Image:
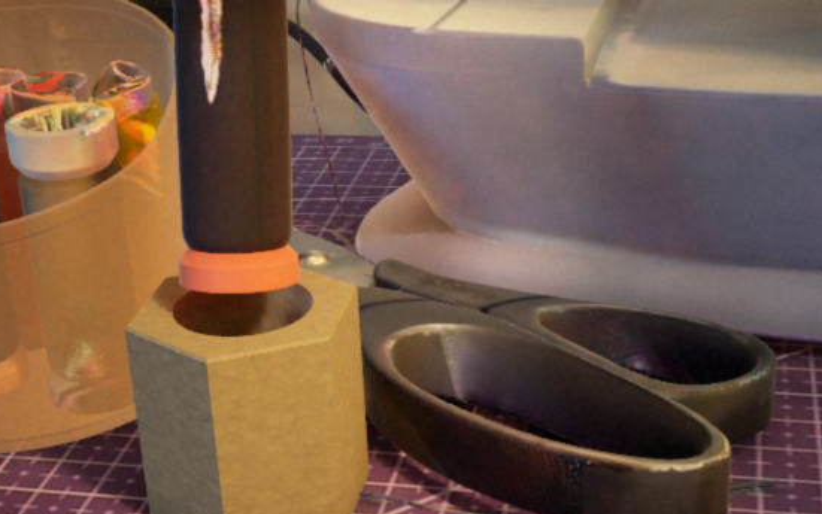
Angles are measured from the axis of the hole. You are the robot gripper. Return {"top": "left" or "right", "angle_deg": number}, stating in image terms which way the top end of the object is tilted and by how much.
{"top": "right", "angle_deg": 4}
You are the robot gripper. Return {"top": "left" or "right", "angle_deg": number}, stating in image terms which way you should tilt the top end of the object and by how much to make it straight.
{"top": "left", "angle_deg": 4}
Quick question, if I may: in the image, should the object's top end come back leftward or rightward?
It should come back 4° leftward.
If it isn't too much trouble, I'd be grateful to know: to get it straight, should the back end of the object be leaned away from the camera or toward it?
Toward
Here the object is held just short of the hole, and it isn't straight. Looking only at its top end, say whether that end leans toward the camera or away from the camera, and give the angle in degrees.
Away from the camera, 13°
